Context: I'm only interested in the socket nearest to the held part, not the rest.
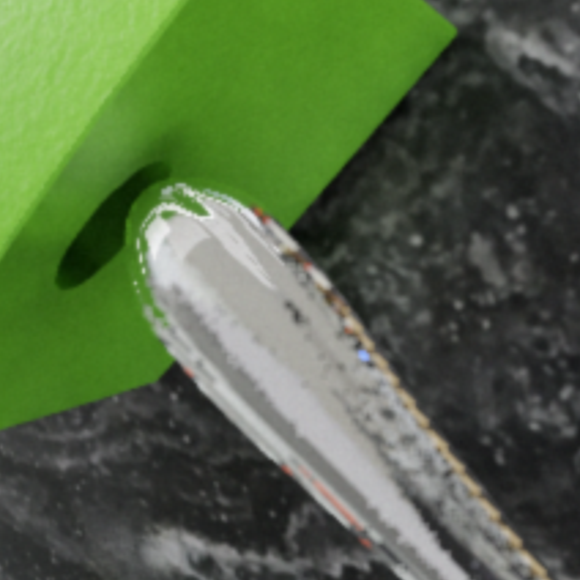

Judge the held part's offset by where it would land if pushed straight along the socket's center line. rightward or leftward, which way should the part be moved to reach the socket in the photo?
leftward

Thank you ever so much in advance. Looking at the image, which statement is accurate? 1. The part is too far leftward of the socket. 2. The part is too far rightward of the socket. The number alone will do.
2

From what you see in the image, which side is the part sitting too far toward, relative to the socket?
The right

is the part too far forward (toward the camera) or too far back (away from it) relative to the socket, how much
too far forward, 7 mm
